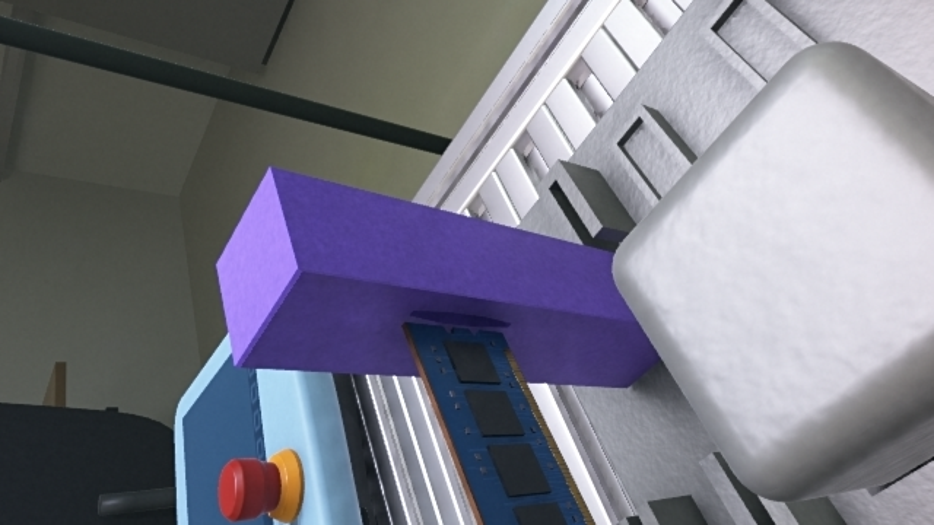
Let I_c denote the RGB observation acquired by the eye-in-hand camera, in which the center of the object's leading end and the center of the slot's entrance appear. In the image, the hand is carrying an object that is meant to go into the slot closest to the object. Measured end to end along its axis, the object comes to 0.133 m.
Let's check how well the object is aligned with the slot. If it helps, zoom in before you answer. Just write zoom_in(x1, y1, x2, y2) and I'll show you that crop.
zoom_in(310, 265, 570, 525)
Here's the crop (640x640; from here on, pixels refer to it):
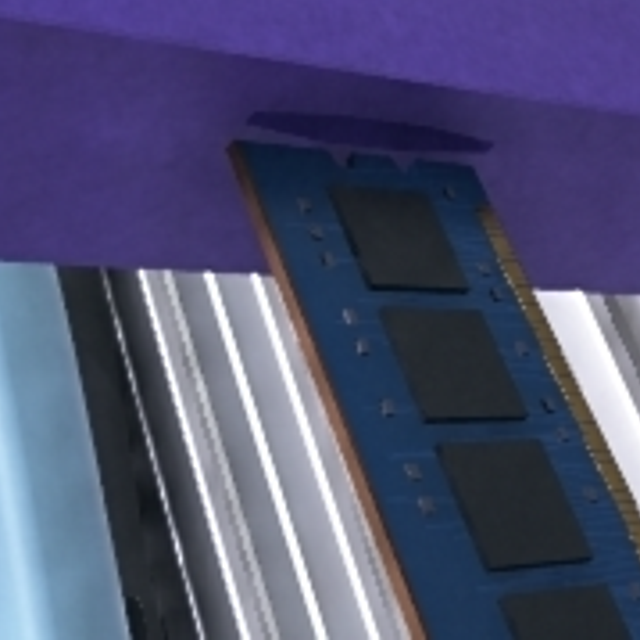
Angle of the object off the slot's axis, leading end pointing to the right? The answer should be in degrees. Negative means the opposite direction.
-1
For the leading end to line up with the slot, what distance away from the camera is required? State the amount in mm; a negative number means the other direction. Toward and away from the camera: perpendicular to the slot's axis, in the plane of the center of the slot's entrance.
-0.1
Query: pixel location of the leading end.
(356, 157)
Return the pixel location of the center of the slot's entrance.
(377, 134)
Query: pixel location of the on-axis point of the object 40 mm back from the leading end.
(520, 535)
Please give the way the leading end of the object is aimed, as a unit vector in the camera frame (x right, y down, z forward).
[-0.35, -0.73, 0.59]
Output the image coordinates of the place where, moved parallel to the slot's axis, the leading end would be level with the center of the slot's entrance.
(351, 146)
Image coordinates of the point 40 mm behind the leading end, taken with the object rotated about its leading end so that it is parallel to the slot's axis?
(516, 536)
